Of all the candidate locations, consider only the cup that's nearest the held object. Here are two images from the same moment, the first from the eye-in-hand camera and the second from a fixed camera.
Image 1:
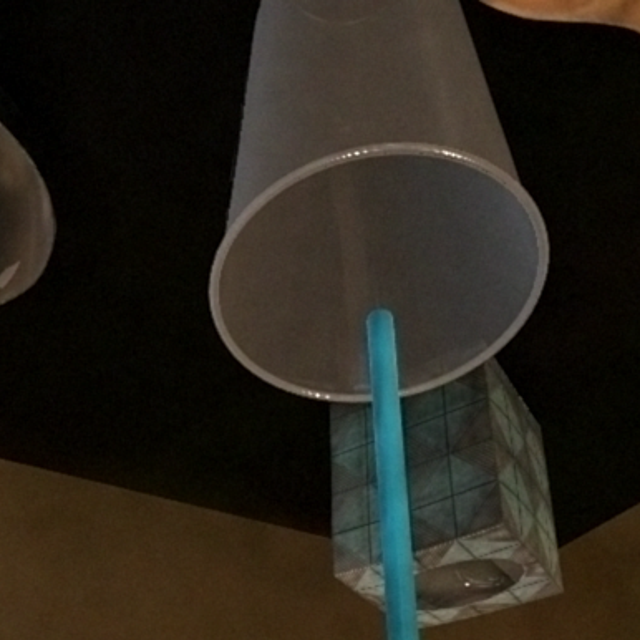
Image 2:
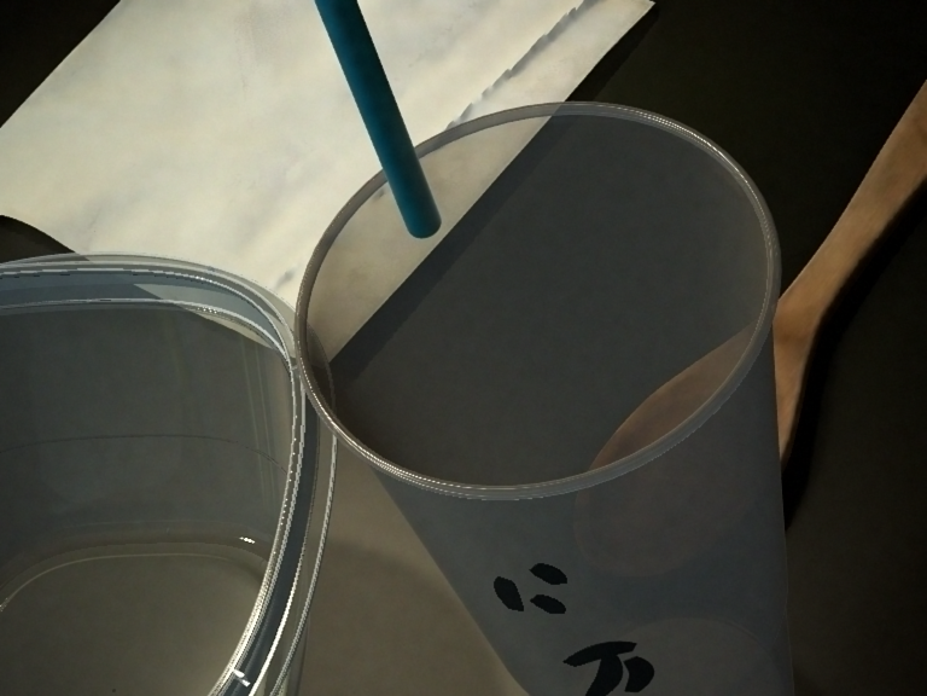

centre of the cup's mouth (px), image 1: [374, 298]
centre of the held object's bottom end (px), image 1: [379, 316]
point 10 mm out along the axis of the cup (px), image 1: [376, 325]
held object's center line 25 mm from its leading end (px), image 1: [385, 392]
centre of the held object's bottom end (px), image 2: [425, 227]
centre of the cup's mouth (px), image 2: [531, 285]
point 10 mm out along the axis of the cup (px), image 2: [520, 253]
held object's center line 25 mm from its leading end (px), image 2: [391, 140]
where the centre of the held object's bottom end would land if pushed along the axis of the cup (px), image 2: [452, 296]
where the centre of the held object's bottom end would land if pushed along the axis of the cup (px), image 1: [374, 256]
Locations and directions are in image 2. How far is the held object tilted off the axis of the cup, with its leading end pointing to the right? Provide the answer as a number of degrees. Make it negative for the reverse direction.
0
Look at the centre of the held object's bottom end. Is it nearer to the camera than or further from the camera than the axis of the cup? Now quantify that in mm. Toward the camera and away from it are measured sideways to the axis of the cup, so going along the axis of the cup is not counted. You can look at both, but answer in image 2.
4.5 mm further
